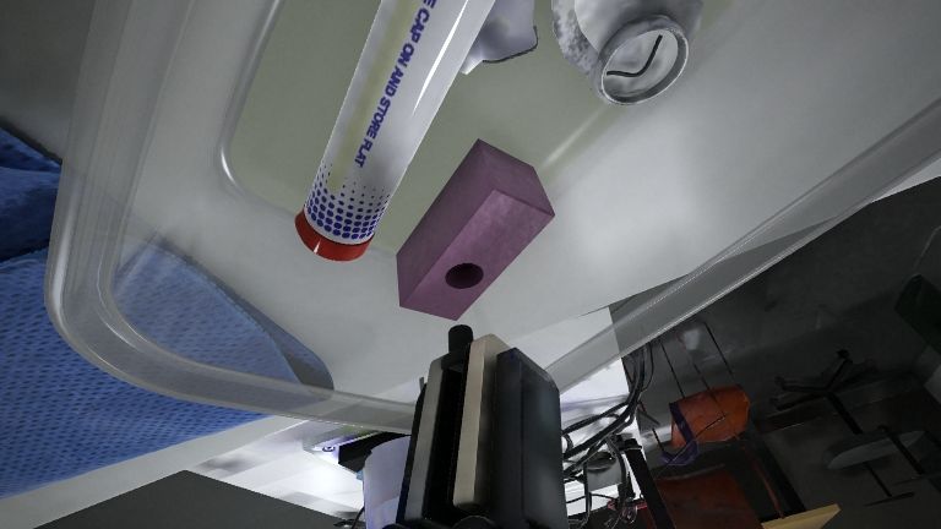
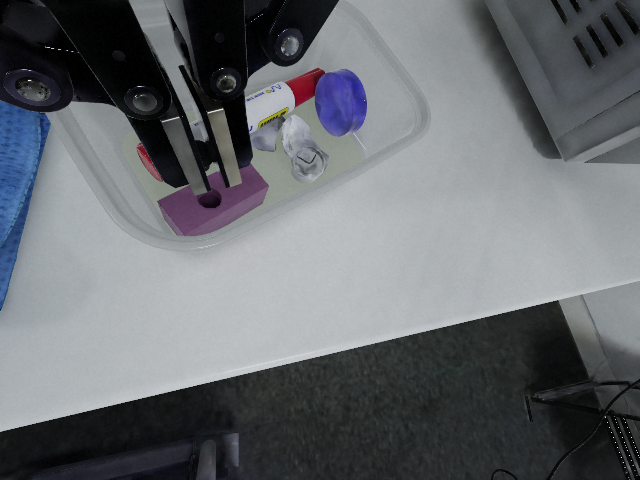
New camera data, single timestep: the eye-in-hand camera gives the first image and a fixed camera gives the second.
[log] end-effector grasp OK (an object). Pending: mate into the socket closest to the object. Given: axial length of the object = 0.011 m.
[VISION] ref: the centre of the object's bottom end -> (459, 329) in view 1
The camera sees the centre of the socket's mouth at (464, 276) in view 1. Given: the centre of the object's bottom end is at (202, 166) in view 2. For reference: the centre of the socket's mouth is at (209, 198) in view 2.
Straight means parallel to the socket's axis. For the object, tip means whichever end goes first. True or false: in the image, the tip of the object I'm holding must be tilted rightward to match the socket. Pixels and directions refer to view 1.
False
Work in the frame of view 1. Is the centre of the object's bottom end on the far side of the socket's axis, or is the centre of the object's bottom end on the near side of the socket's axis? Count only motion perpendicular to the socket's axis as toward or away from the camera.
near side
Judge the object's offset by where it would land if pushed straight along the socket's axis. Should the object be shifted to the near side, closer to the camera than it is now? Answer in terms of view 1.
No
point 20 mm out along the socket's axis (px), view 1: (476, 335)
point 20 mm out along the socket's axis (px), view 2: (209, 176)
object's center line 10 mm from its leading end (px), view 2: (199, 153)
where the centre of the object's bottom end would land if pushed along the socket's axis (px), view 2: (203, 189)
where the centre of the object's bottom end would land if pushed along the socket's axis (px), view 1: (449, 270)
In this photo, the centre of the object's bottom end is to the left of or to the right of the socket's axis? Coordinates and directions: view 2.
left
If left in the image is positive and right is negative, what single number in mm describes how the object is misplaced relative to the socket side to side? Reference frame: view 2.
+2 mm
